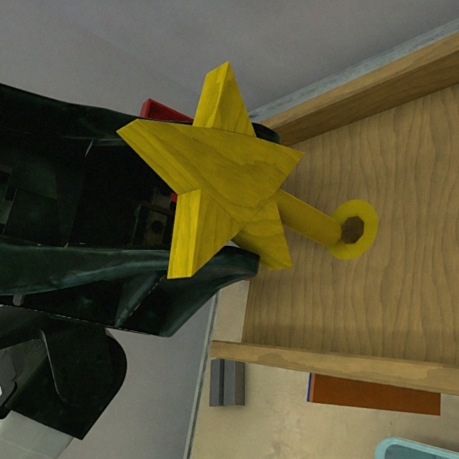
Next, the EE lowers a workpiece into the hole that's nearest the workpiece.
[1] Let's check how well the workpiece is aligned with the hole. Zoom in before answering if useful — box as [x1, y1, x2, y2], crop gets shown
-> [270, 170, 390, 290]
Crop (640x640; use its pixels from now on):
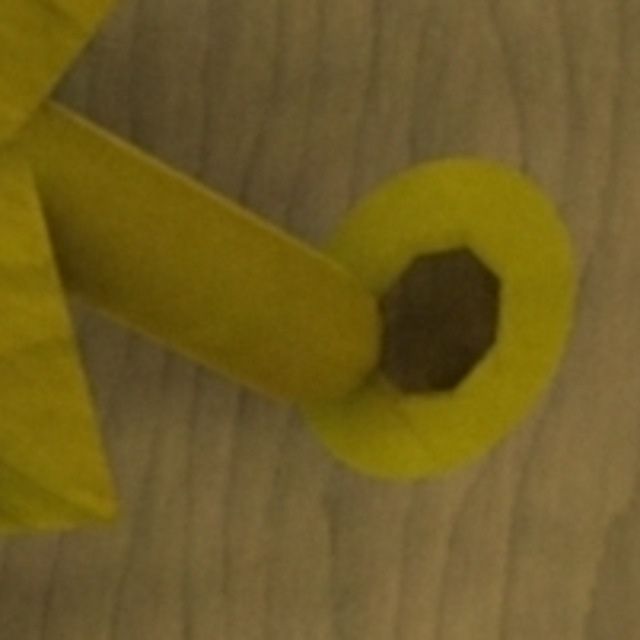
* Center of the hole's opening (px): (425, 316)
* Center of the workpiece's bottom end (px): (336, 346)
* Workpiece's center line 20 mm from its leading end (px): (165, 256)
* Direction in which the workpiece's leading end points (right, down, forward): [0.72, 0.31, 0.62]
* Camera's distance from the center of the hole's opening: 17.5 cm
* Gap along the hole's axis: 2.2 mm
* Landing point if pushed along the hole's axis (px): (355, 355)
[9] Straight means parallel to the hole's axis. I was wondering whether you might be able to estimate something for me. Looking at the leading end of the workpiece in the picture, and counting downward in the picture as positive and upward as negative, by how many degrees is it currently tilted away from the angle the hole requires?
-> +2°
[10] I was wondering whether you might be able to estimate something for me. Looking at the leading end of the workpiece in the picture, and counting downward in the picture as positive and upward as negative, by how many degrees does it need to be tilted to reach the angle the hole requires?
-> -2°
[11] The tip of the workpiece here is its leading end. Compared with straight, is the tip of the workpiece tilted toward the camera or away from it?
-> The tip is tilted 3° away from the camera.
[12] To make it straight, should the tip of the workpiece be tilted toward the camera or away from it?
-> The tip should be tilted 3° toward the camera.
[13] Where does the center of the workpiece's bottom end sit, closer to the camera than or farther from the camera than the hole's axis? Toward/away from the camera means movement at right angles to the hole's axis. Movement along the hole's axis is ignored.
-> Farther
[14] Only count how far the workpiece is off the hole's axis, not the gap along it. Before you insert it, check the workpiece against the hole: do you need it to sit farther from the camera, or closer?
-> Closer
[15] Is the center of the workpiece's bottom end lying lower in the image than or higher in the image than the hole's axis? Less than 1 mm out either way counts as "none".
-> Lower
